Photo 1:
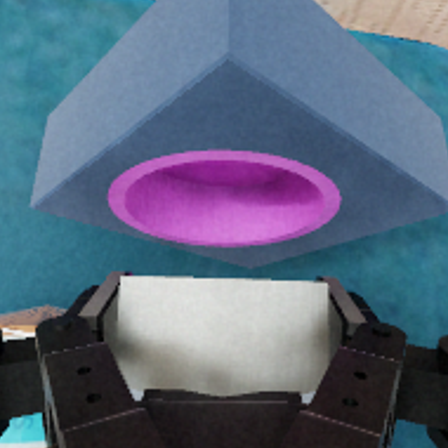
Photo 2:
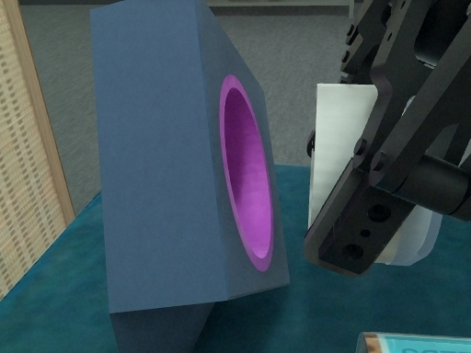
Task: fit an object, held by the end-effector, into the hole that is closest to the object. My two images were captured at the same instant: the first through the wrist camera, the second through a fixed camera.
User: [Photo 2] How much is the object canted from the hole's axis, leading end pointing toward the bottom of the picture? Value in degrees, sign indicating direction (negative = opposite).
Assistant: -12.6
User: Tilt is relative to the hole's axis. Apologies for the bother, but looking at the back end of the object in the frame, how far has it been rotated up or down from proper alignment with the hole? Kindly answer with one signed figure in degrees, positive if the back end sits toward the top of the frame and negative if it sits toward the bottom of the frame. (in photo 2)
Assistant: -12.6°
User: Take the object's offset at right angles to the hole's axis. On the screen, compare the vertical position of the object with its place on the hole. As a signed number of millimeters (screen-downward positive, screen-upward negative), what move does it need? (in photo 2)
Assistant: -3 mm
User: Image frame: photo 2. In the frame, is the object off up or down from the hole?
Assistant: down
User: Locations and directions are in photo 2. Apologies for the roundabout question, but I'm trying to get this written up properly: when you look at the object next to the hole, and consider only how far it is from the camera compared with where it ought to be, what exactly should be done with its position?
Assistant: Move it closer to the camera
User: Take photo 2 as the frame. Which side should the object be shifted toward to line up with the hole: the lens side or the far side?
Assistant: the lens side
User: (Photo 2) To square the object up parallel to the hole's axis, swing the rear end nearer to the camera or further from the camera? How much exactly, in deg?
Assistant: nearer, 6.2°
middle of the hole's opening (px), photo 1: (224, 209)
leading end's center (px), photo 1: (224, 280)
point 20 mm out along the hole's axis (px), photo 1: (223, 267)
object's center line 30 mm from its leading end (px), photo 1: (221, 378)
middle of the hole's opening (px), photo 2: (250, 172)
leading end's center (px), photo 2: (311, 170)
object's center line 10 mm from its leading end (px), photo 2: (338, 172)
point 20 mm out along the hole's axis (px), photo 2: (302, 163)
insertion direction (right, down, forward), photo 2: [-0.96, 0.16, 0.24]
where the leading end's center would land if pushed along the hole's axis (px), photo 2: (253, 180)
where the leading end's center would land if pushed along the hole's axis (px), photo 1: (225, 214)
